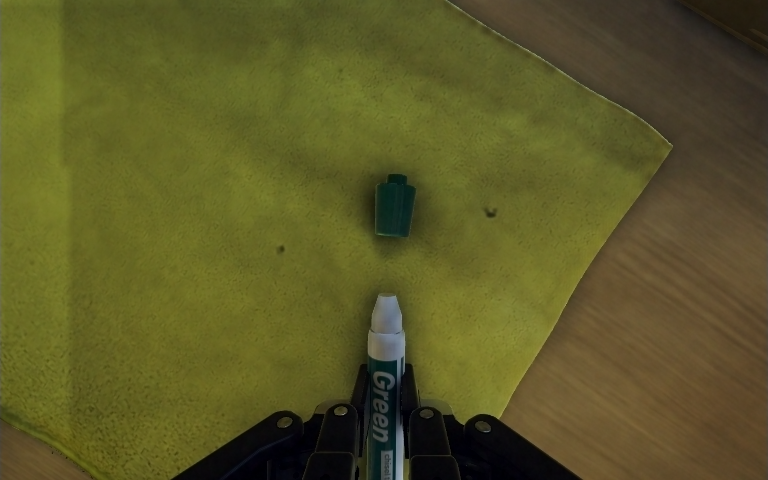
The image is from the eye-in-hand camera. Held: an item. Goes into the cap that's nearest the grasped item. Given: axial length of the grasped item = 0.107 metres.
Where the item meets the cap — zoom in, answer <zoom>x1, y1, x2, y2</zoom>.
<zoom>290, 190, 490, 390</zoom>
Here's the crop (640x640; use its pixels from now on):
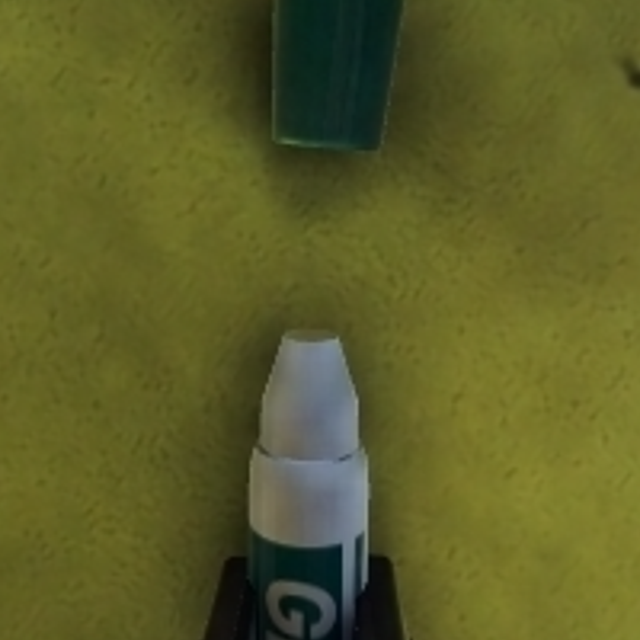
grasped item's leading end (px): x=310, y=335
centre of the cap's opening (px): x=326, y=146
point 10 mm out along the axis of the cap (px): x=321, y=214
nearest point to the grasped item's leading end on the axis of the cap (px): x=310, y=335
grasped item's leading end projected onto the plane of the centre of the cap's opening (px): x=326, y=146

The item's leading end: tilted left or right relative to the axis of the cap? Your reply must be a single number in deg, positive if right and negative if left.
-4
